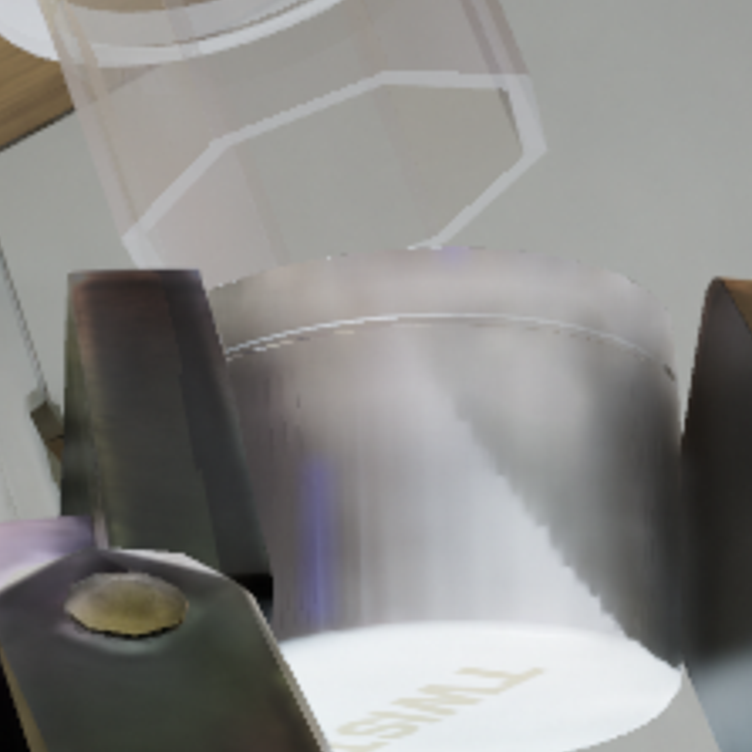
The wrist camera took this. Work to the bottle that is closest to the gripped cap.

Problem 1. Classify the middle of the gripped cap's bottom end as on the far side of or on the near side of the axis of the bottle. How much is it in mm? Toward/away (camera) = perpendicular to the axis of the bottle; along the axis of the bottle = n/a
Far side, 5 mm
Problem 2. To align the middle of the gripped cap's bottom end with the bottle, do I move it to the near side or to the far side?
Near side
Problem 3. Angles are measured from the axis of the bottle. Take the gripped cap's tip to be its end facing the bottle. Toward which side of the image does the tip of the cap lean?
Right
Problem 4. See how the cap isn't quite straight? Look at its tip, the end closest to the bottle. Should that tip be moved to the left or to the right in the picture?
Left
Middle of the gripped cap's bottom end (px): (395, 359)
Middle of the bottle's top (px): (338, 193)
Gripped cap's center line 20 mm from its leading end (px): (417, 682)
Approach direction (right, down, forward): [-0.27, -0.89, 0.37]
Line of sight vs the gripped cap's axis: 67°
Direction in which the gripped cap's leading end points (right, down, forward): [-0.01, -0.94, 0.33]
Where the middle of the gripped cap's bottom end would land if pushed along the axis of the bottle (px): (345, 227)
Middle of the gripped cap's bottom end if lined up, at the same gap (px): (390, 328)
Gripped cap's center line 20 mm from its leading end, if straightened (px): (511, 664)
